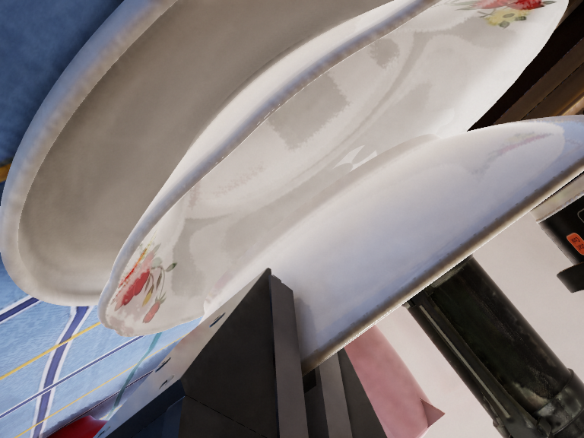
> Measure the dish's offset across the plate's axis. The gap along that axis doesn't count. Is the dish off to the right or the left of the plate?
It's off to the left.

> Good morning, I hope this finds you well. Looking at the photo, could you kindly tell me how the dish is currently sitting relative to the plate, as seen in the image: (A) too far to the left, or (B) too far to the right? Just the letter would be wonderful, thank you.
A

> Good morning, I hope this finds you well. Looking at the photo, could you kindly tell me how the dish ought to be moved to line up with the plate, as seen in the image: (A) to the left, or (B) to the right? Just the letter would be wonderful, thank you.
B

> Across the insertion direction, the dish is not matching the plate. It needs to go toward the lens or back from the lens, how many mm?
Back from the lens, 6.5 mm.
